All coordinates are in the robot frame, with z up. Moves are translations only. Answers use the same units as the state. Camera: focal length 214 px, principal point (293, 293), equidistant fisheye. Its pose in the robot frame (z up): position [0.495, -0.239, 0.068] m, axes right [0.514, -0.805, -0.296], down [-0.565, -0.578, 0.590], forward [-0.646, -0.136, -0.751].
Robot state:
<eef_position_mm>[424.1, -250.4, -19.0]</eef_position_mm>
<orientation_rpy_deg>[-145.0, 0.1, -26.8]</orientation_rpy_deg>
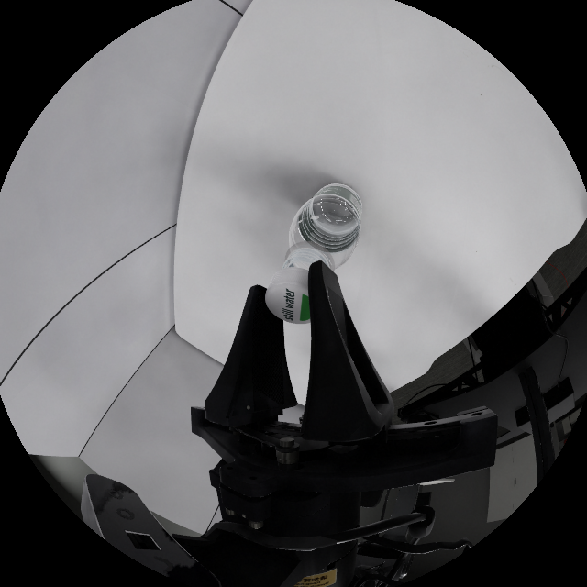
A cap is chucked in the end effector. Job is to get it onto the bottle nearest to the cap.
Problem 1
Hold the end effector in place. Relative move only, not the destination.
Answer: [0.0, 0.0, 0.0]
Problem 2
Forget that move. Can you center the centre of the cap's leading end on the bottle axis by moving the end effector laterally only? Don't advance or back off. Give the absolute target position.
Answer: [426.2, -249.3, -19.0]
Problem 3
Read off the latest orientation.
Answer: [-145.0, 0.1, -26.8]
